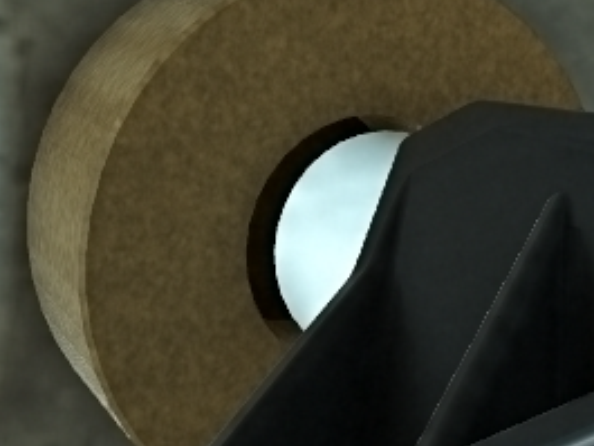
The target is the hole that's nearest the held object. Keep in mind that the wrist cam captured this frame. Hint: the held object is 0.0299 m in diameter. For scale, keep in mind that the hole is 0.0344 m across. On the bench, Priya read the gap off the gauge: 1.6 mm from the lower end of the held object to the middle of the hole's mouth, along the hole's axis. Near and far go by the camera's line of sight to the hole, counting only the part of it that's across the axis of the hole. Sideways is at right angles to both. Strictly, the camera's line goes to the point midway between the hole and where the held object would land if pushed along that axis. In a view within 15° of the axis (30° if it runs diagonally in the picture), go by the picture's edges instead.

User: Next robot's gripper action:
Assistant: Swing the held object's rear end 4.4 degrees nearer to the camera, pivoting on its leading end. Then guide it straight in.
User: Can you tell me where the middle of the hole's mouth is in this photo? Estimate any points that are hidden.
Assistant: [367, 242]
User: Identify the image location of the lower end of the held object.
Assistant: [369, 239]
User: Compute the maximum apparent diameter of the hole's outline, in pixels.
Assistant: 260 px
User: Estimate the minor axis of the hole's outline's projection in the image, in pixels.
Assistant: 226 px
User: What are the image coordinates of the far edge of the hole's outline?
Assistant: [466, 288]
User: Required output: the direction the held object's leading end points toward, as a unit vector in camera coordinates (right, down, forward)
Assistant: [-0.51, -0.02, 0.86]
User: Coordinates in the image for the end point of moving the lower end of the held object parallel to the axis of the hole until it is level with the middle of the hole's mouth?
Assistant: [365, 236]
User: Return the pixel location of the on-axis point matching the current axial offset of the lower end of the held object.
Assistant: [371, 244]
